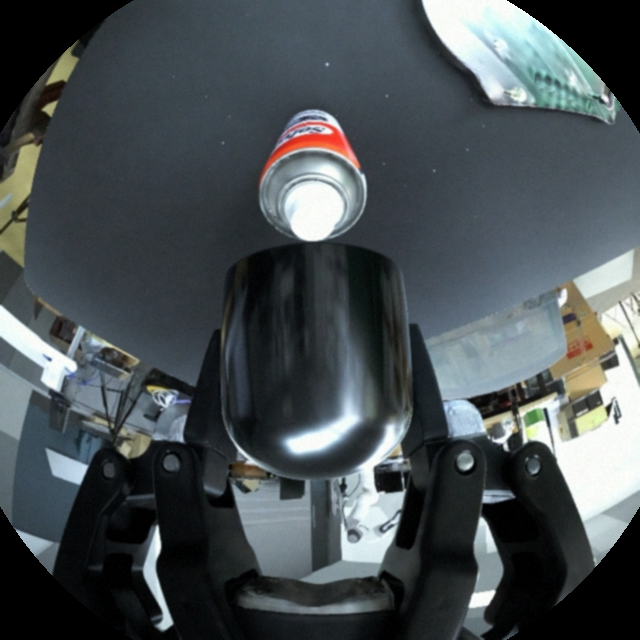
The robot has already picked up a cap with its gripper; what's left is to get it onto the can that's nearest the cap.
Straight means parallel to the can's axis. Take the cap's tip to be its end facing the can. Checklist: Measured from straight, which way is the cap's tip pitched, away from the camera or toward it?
The tip is pitched 22.4° toward the camera.
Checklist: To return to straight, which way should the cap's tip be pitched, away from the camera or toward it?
The tip should be pitched 22.4° away from the camera.
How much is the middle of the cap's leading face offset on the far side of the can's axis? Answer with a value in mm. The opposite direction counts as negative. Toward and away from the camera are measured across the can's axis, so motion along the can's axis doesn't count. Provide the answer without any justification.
0.9
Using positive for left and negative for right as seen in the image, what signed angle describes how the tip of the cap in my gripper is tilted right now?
1.5°
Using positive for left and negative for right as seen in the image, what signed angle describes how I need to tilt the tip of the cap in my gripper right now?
-1.5°
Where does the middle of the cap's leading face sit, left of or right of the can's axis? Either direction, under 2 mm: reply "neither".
neither
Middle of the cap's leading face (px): (313, 287)
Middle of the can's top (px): (312, 224)
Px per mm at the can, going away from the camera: 2.1
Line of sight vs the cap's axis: 68.8°
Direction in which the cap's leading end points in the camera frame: [-0.04, -0.97, 0.24]
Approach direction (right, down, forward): [-0.02, -0.81, 0.59]
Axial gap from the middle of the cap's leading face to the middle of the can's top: 33.7 mm
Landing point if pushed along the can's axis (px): (313, 226)
